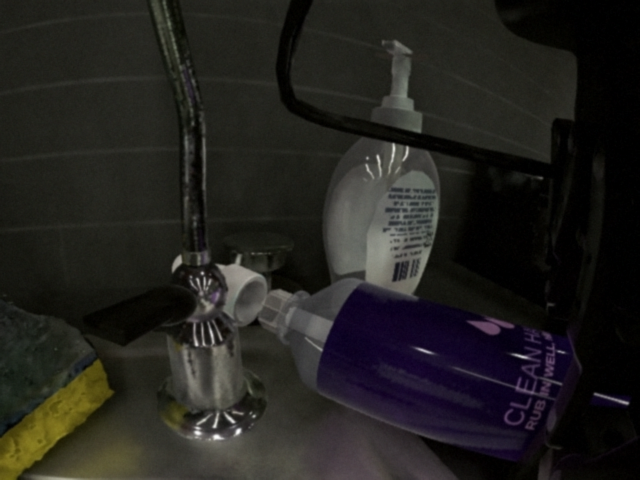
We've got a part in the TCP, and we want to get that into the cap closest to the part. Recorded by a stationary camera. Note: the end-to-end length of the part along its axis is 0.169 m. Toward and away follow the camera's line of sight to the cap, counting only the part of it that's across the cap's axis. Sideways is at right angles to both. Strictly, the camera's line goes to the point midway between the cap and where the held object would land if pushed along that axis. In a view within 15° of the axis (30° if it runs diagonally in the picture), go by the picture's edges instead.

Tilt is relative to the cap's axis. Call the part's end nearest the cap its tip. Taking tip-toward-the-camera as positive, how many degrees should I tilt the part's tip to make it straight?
2.0 degrees
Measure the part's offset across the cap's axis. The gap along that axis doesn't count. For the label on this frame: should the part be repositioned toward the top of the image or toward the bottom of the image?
Bottom
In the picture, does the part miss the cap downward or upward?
It misses upward in the picture.
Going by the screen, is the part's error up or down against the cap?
The error is up on the screen.
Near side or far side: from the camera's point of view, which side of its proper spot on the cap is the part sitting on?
Far side
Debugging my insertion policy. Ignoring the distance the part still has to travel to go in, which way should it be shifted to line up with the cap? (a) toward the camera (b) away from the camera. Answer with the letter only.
a
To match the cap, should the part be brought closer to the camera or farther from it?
Closer
